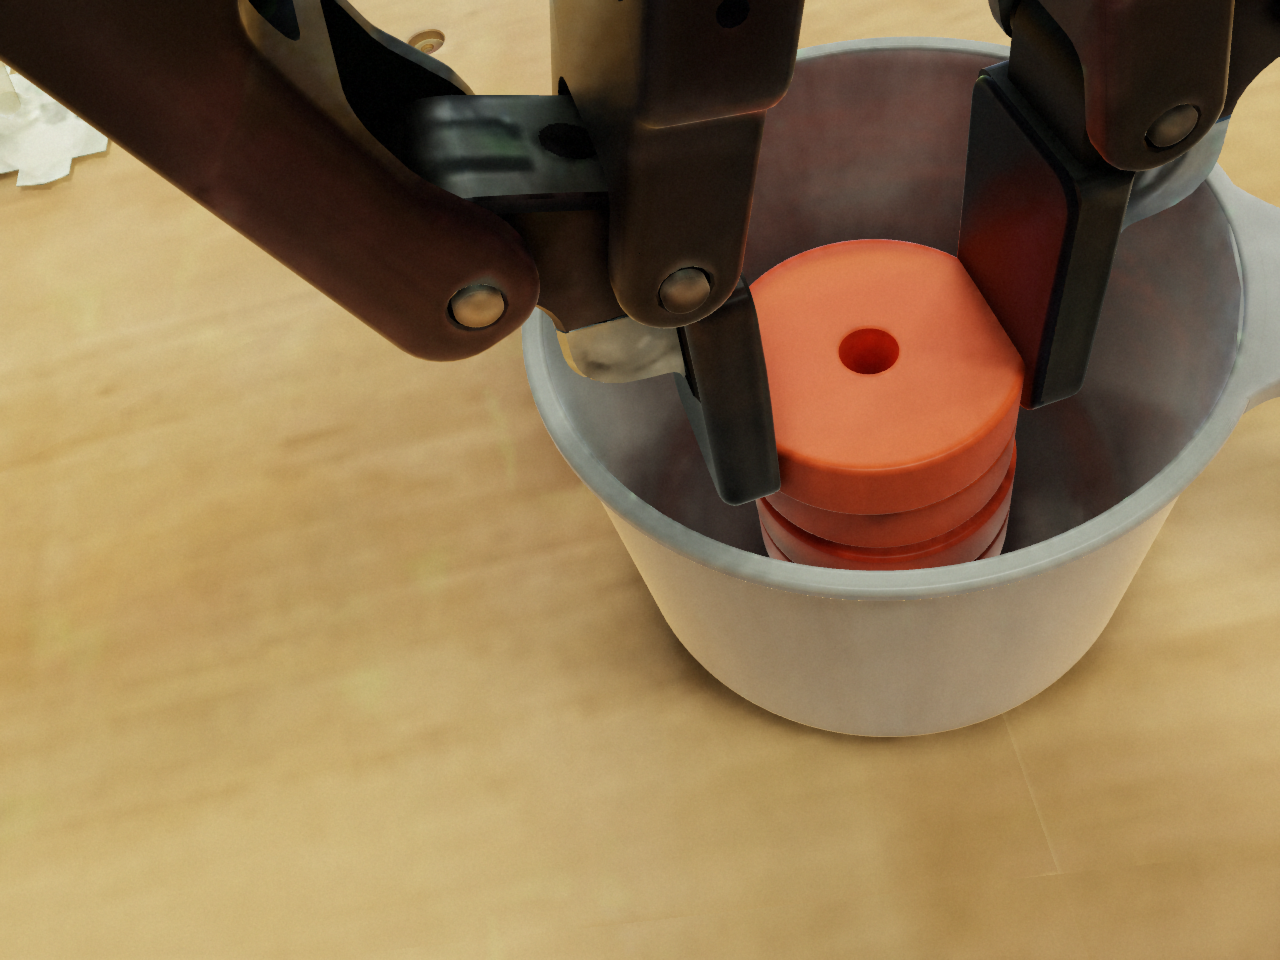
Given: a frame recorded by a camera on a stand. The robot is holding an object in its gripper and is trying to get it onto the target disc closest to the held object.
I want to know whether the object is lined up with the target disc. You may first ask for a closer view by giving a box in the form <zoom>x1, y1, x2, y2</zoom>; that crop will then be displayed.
<zoom>460, 180, 1060, 780</zoom>
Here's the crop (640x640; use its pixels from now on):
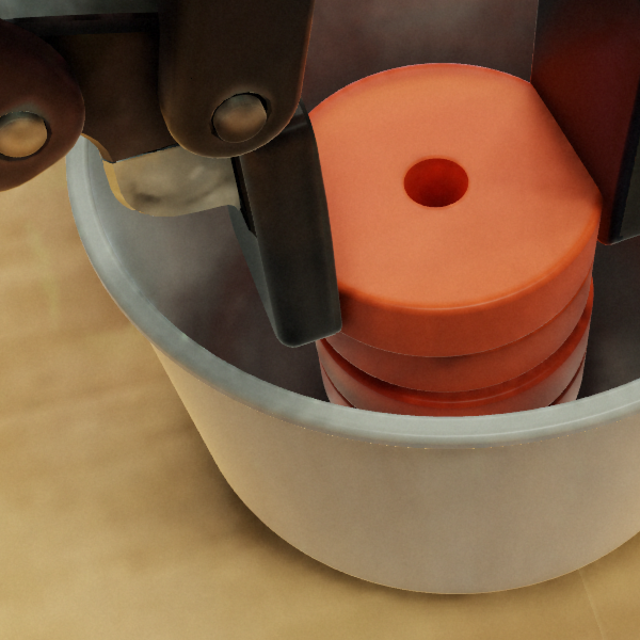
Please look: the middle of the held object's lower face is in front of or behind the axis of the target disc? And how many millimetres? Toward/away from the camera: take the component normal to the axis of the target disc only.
In front, 5.8 mm
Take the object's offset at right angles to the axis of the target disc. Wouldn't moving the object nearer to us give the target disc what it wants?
No
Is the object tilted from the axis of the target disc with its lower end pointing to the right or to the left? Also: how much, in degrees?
Left, 1°
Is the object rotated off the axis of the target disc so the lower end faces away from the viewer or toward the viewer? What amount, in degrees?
Toward, 1°
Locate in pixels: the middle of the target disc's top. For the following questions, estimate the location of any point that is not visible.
[443, 229]
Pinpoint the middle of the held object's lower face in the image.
[434, 231]
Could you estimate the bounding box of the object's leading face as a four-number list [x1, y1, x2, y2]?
[279, 116, 595, 361]
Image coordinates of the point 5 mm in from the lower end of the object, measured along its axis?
[434, 204]
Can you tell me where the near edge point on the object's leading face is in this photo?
[436, 362]
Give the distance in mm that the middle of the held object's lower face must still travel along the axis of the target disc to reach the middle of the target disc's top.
7.5 mm
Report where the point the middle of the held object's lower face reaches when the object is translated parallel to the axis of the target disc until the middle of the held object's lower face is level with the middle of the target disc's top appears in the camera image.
[435, 266]
